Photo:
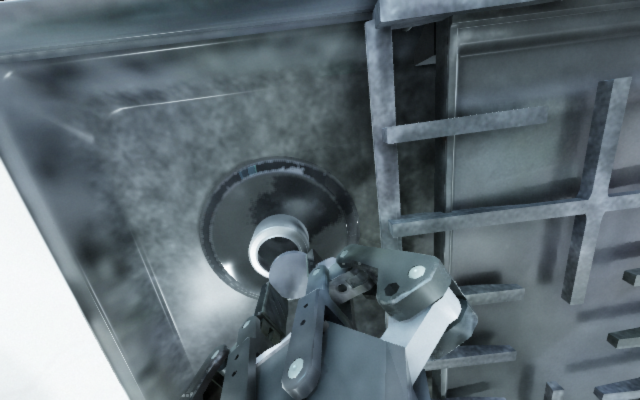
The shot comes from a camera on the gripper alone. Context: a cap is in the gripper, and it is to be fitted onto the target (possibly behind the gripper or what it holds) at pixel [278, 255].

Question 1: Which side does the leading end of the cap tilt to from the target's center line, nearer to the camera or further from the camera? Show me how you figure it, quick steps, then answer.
If it were straight, the cap would be seen about 33° from end-on
It's seen about 25° from end-on
Its rear end leans 33 - 25 = 8° nearer to the camera, so its leading end points further from the camera
Final answer: Further

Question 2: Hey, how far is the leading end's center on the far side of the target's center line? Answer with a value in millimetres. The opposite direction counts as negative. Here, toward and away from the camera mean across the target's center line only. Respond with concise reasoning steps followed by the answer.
Leading end at (293, 273), target at (278, 255)
Gap along the axis ≈ 4.9 mm
Pushed straight on, it lands at (294, 269)
Its miss has a component of 12.6 px further from the camera
Scale that way ≈ 1.21 px/mm
Offset = 12.6 / 1.21 = 10.4 mm
Final answer: +10.4
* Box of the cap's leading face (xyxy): [269, 250, 317, 295]
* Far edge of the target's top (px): (277, 275)
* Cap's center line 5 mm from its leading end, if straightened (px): (293, 277)
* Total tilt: 7°
